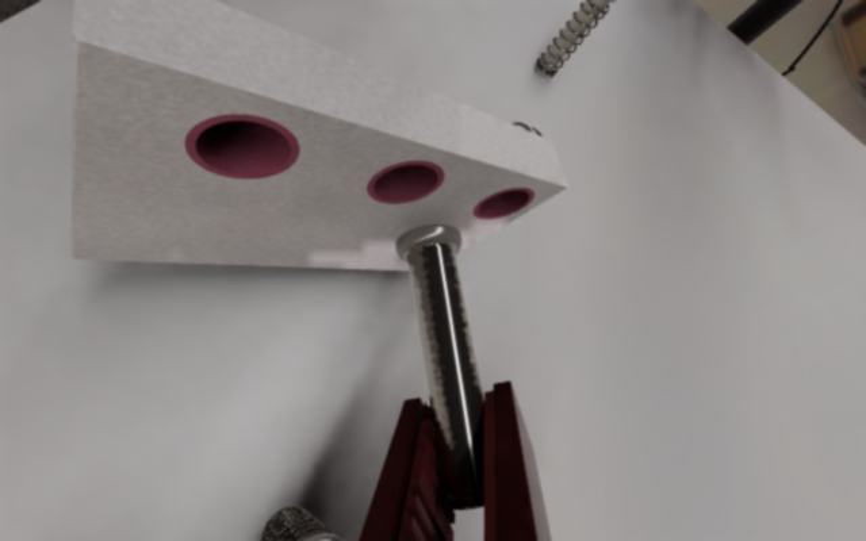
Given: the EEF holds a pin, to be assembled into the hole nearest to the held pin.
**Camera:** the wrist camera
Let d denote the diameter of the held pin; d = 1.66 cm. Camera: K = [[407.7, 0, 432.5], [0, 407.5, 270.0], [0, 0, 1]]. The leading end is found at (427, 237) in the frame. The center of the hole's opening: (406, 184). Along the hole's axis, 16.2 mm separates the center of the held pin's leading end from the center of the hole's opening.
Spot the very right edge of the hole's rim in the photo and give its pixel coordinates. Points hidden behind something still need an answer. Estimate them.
(438, 176)
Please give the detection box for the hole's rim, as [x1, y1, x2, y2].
[373, 165, 438, 200]
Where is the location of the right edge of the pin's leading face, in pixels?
(460, 231)
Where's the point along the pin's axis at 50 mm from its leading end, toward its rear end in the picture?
(466, 451)
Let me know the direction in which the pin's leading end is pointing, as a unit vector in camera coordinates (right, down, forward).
[-0.17, -0.94, 0.31]
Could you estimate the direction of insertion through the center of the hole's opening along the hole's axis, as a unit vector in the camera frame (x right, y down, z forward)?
[-0.22, -0.93, 0.30]
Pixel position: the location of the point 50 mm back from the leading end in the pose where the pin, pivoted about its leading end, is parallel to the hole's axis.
(479, 448)
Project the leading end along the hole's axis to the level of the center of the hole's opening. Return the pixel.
(414, 182)
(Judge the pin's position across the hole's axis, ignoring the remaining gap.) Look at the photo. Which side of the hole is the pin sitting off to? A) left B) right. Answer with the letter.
B
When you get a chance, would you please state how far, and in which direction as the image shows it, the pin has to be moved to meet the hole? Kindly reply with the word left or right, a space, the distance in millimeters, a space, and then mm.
left 2.1 mm
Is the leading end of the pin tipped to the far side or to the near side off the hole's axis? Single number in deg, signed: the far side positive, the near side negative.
1
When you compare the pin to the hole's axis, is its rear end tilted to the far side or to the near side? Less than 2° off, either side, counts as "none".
none
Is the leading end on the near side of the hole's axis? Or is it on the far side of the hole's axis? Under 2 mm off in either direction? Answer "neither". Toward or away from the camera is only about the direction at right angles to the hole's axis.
neither
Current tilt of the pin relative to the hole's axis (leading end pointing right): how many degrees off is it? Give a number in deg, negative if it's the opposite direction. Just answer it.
3
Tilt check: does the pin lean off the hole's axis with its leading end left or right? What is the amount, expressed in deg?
right, 3°
